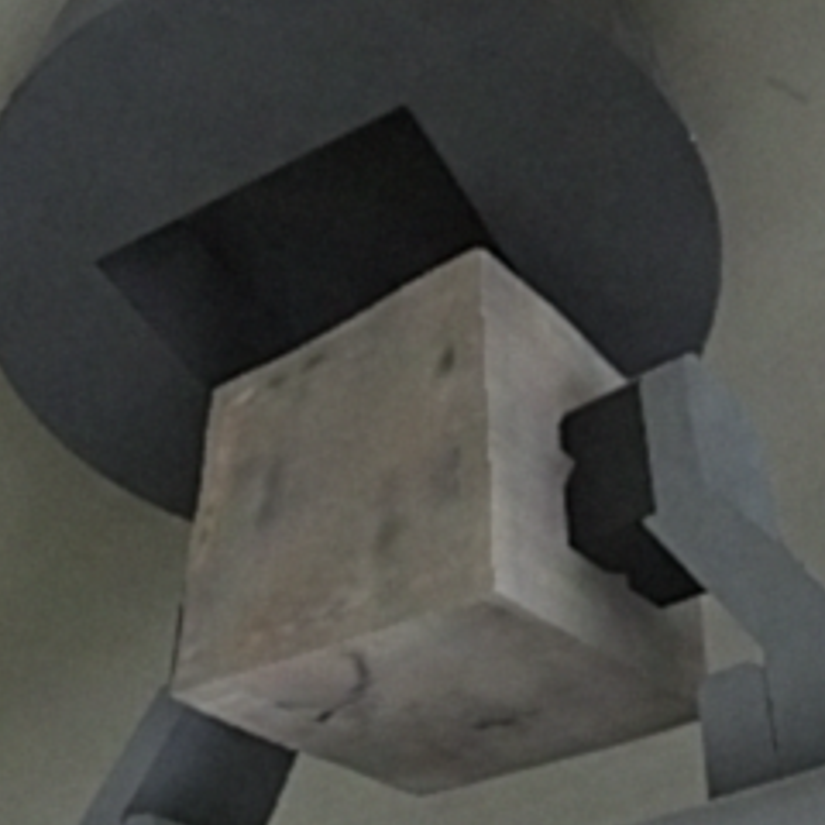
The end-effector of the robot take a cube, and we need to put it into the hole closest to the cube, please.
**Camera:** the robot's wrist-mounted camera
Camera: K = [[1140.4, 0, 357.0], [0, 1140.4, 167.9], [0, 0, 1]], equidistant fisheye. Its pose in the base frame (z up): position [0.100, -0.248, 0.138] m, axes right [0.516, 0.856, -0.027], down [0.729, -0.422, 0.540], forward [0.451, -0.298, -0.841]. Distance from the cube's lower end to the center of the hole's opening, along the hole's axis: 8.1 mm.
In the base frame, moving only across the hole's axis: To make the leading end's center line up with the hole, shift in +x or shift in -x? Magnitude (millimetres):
-x, 12.9 mm
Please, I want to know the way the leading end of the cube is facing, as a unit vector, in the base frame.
[-0.12, 0.09, -0.99]
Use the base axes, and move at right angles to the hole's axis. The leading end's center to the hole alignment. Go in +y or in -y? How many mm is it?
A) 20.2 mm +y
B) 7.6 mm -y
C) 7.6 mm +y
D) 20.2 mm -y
B
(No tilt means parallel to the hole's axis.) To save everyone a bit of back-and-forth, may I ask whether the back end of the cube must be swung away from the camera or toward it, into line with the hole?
Toward
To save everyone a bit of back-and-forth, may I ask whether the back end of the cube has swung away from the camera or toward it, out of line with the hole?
Away
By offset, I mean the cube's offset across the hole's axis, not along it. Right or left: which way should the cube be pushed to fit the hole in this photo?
It should be pushed to the left.
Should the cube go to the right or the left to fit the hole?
It should go to the left.
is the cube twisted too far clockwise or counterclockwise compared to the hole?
counterclockwise
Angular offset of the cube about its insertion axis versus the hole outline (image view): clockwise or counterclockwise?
counterclockwise
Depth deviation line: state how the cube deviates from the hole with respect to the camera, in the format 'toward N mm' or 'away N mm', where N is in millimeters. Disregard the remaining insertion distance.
away 7.4 mm
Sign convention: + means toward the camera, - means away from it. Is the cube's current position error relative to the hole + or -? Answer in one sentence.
The error is -.
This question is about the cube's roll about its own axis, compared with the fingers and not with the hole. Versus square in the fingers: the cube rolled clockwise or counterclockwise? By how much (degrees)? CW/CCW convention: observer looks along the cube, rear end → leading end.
Counterclockwise, 1°
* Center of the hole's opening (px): [339, 315]
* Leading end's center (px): [447, 405]
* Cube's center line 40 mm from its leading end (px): [449, 717]
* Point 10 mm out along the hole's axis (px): [336, 371]
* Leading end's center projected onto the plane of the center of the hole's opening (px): [444, 360]
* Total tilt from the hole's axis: 8°
